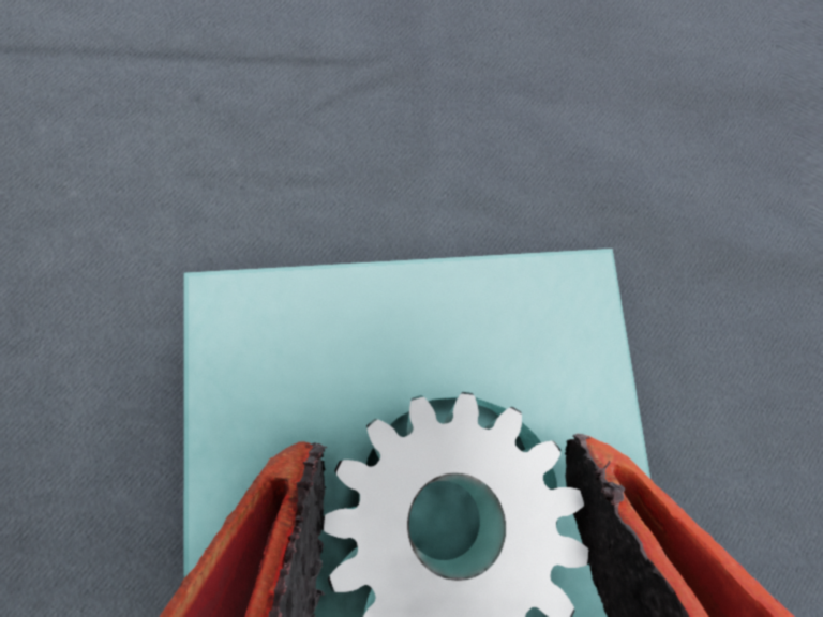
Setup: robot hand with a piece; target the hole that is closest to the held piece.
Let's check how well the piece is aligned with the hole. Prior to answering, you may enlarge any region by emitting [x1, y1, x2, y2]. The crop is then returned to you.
[180, 197, 600, 617]
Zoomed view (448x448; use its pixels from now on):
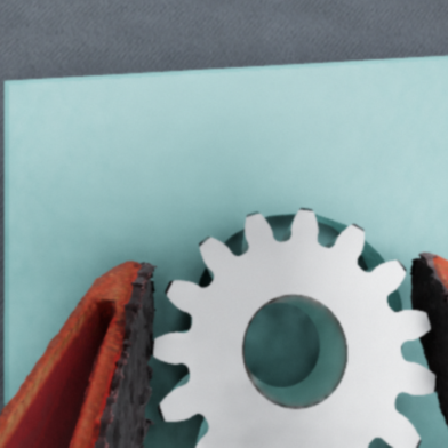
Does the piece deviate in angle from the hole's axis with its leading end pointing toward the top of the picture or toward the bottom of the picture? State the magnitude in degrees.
9° down
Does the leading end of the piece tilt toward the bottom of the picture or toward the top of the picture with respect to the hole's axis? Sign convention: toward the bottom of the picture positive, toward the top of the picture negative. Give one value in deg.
9
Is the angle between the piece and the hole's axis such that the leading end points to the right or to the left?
right
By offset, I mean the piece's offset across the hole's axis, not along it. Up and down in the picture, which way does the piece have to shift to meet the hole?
Up
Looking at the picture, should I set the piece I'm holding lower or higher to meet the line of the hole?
higher
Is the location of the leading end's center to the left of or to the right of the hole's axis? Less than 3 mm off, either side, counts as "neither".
left
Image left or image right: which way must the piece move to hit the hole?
Image right
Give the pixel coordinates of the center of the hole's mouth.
(299, 321)
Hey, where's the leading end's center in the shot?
(280, 343)
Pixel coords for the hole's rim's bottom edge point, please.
(301, 439)
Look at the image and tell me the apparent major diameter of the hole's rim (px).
226
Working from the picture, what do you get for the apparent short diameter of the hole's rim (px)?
210
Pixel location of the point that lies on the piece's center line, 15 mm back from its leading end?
(288, 346)
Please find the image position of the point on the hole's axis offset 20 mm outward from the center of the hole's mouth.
(320, 341)
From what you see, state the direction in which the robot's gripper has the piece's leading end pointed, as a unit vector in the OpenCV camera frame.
[-0.03, 0.35, 0.94]
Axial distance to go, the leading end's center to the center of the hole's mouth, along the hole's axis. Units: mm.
Hard to tell when looking along the axis: about 0 to 10 mm. A look from the side would settle it.
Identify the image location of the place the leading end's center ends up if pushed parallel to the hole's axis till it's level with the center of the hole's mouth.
(277, 339)
